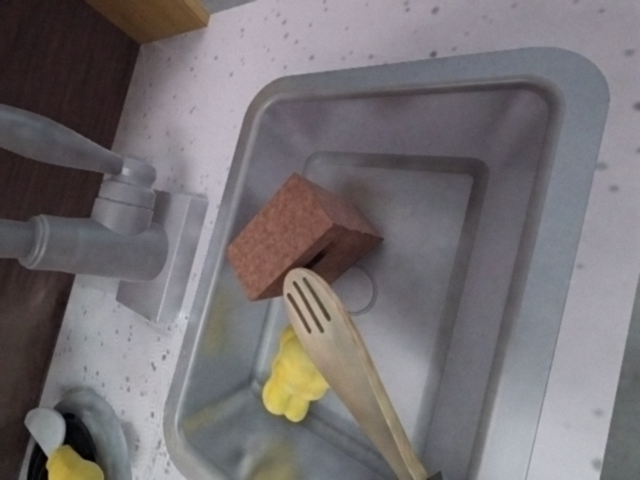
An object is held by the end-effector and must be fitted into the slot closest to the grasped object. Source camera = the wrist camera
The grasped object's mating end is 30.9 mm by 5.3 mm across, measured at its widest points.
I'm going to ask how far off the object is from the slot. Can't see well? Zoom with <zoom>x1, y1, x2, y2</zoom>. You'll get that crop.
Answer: <zoom>130, 90, 520, 480</zoom>
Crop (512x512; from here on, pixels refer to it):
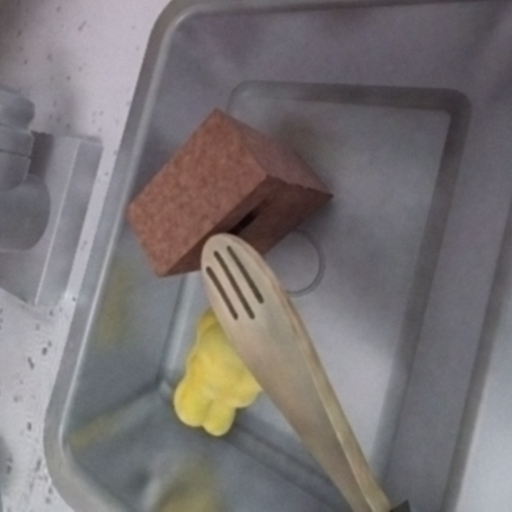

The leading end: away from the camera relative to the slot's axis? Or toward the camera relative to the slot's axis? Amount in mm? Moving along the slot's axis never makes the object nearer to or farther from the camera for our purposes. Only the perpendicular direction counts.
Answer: Toward, 13.7 mm

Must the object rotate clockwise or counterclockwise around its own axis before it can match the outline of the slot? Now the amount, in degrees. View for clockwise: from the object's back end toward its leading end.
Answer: Clockwise, 15°

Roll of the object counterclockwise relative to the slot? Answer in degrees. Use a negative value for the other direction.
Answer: 15

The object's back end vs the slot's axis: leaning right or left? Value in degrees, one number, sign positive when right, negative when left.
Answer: 0
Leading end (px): [209, 239]
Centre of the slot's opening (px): [239, 227]
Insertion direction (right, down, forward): [-0.53, -0.76, 0.37]
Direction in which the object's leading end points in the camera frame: [-0.53, -0.77, 0.36]
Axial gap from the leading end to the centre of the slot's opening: 2.1 mm
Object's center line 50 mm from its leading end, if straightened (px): [286, 365]
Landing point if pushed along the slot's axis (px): [207, 234]
